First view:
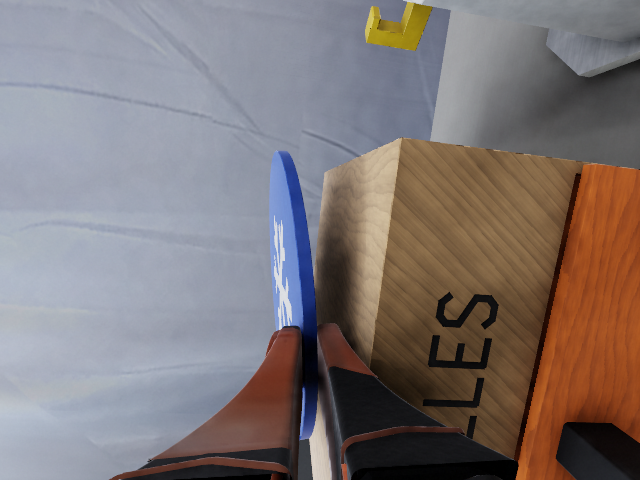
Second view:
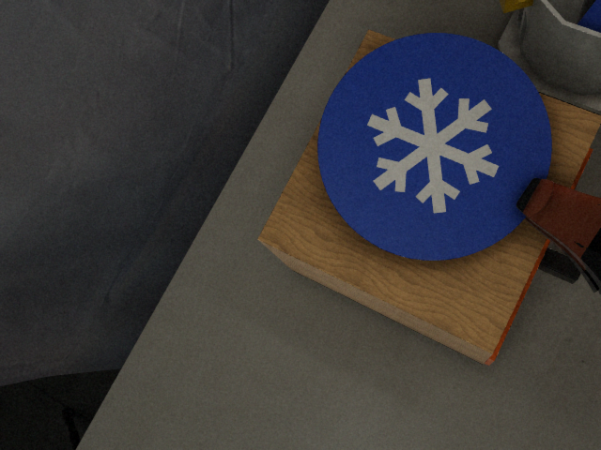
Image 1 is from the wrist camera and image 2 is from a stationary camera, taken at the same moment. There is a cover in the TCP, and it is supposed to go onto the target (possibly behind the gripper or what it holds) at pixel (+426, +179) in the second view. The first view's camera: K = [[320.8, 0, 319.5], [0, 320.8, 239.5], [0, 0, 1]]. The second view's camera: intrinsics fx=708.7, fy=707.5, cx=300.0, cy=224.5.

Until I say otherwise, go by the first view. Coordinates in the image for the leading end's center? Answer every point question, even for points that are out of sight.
[289, 286]

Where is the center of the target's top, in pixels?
[326, 317]

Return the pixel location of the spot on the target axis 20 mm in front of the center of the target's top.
[291, 315]

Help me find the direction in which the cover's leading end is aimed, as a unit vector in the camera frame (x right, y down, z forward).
[0.97, -0.06, 0.22]

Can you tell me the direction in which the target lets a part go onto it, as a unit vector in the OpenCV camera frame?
[0.99, 0.09, 0.12]

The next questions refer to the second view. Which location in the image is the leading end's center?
[431, 146]

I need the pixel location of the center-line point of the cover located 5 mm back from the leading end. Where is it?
[432, 145]

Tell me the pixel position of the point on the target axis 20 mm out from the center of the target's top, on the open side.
[425, 170]

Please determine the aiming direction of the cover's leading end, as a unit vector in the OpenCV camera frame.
[0.14, 0.07, 0.99]

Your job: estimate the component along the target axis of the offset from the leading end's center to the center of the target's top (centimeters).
2.24 cm

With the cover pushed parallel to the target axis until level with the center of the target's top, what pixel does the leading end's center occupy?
[432, 157]

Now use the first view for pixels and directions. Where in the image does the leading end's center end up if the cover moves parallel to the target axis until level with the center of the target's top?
[328, 289]

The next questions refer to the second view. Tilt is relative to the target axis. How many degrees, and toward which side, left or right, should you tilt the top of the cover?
2.5 degrees, left

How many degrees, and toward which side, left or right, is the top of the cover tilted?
2.5 degrees, right

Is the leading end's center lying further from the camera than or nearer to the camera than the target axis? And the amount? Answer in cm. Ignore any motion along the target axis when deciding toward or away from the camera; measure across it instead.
Further, 1.51 cm

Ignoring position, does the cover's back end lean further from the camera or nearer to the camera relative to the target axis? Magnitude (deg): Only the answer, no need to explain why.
Nearer, 10.0°

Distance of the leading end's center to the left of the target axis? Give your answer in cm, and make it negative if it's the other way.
-0.50

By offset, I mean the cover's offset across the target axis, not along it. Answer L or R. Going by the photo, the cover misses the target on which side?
R

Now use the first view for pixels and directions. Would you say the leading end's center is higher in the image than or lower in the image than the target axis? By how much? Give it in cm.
Higher, 1.57 cm

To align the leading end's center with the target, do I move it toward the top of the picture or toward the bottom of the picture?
Down

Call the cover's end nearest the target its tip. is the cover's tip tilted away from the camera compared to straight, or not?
yes

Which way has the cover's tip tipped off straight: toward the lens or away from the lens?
Away from the lens, by 4.1°.
